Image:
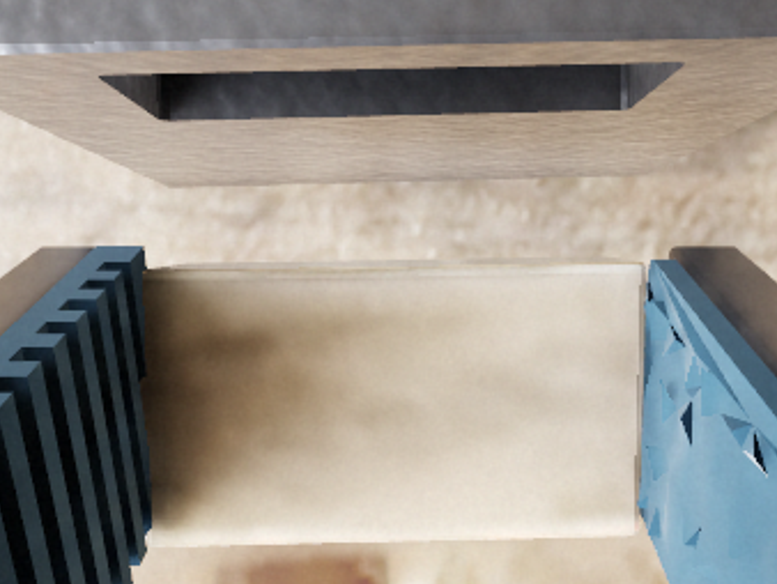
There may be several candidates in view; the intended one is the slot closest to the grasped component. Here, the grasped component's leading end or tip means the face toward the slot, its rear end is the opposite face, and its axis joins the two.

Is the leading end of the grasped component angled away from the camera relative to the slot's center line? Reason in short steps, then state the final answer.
If it were straight, the grasped component would be seen about 88° from end-on
It's seen about 92° from end-on
Its rear end leans 92 - 88 = 4° away from the camera, so its leading end points towards the camera
=> no
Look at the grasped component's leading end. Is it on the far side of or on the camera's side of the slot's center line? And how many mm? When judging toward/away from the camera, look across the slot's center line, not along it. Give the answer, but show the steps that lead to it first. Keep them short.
Leading end at (393,261), slot at (395,94)
Gap along the axis ≈ 14.6 mm
Pushed straight in, it lands at (388,102)
Its miss has a component of 7.6 px away from the camera
Scale that way ≈ 2.58 px/mm
Offset = 7.6 / 2.58 = 2.9 mm
=> far side, 2.9 mm
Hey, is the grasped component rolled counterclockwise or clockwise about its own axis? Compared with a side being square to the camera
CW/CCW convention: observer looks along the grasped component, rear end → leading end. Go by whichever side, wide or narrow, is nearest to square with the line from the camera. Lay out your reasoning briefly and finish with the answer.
Across its leading end, its midline runs from (157,266) to (628,256)
Square to the camera, that would run from (154,266) to (625,255)
So it's rolled about 3° counterclockwise
=> counterclockwise
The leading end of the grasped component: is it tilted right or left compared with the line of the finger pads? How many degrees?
left, 1°
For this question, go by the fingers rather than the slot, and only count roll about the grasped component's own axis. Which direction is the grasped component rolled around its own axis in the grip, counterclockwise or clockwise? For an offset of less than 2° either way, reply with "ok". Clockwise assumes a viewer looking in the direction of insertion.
ok
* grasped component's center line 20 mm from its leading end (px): (398,470)
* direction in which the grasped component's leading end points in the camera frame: [-0.02, -0.99, -0.12]
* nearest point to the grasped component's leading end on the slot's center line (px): (400,259)
